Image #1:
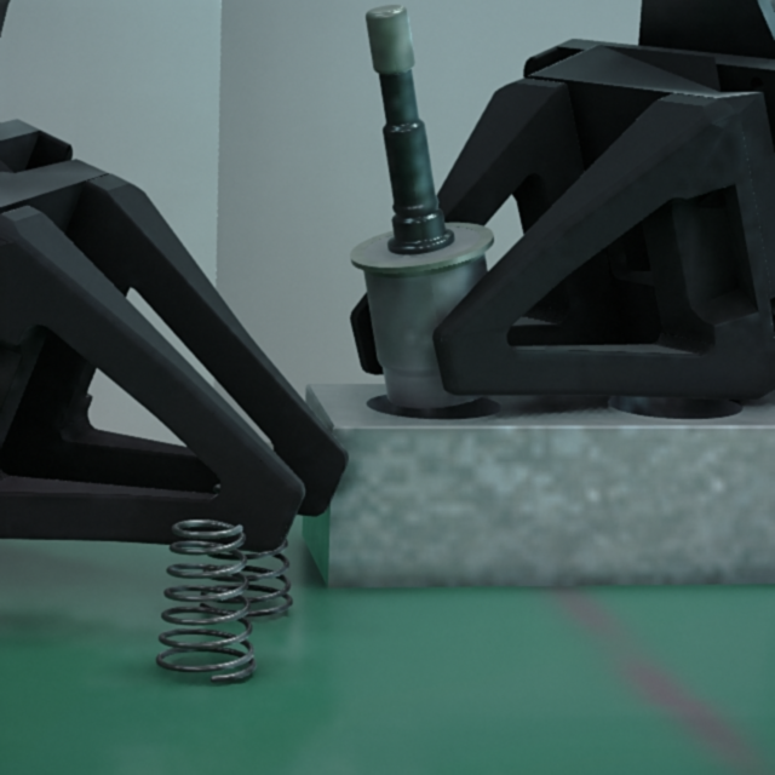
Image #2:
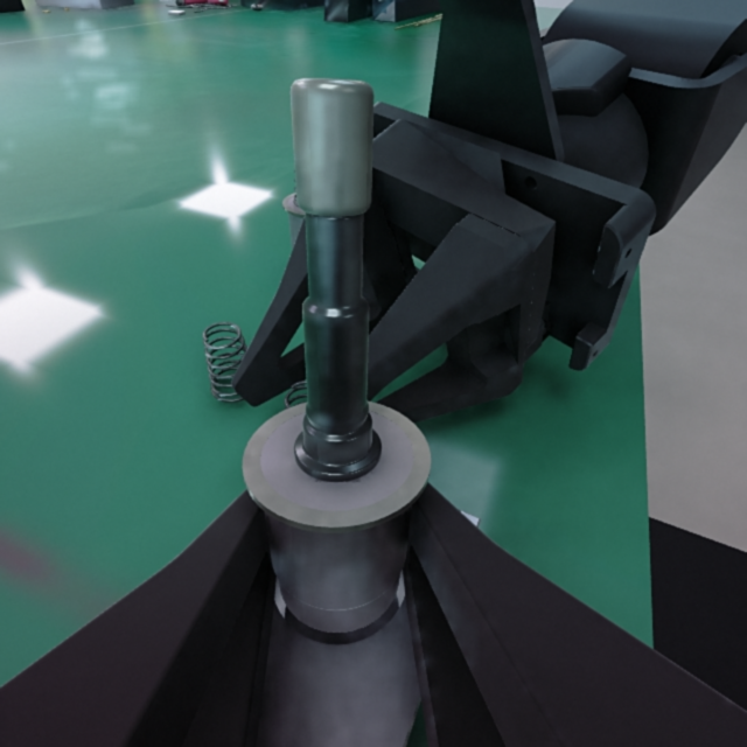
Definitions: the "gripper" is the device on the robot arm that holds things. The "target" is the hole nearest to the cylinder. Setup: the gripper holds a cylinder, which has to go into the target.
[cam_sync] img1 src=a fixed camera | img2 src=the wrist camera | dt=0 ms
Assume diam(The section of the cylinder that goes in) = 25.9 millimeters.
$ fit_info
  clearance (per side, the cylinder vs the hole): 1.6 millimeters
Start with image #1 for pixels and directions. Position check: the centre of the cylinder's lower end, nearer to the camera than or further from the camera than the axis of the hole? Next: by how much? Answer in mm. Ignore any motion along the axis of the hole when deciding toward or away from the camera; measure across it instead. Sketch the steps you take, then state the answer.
Image #1: lower end at [443, 389], hole at [434, 405]
Image #2: lower end at [340, 572], hole at [340, 566]
Let g be the gap along the axis, d the offset away from image #1's camera, and s the offset to the right in image #1
s ≈ 1.9 mm
In image #1 it looks 3.5 mm out along the axis: 0.98 g + 0.2 d = 3.5
In image #2 it looks -0.2 mm across the axis (right is positive): 0.75 d - 0.66 s = -0.2
Solving: g = 3.3 mm, d = 1.4 mm
Answer: 1.4 mm further
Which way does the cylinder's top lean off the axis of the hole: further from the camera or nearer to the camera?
Nearer
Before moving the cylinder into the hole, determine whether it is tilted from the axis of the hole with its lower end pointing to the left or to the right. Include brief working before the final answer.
Lower end at [443, 389]
50 mm back along its center line: [409, 165]
If it were straight, that would be at [451, 157]
The difference has a component of 41.8 px to the left
At about 4.76 px/mm, that's 41.8 / 4.76 = 8.8 mm
Its top leans asin(8.8 / 50) = 10° that way, so its lower end points to the right
Answer: Right
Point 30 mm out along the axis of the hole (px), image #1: [438, 266]
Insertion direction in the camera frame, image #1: [-0.03, 0.98, 0.19]
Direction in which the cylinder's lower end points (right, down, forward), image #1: [0.15, 0.94, 0.32]
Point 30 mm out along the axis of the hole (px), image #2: [337, 492]
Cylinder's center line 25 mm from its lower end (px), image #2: [338, 483]
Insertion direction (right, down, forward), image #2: [-0.03, 0.72, 0.70]
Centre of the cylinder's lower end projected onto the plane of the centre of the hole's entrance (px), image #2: [340, 578]
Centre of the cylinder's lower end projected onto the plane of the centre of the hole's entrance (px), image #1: [443, 404]
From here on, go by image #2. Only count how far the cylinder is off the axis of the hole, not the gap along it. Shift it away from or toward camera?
Away
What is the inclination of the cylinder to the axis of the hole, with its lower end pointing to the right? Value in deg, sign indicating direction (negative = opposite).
-1
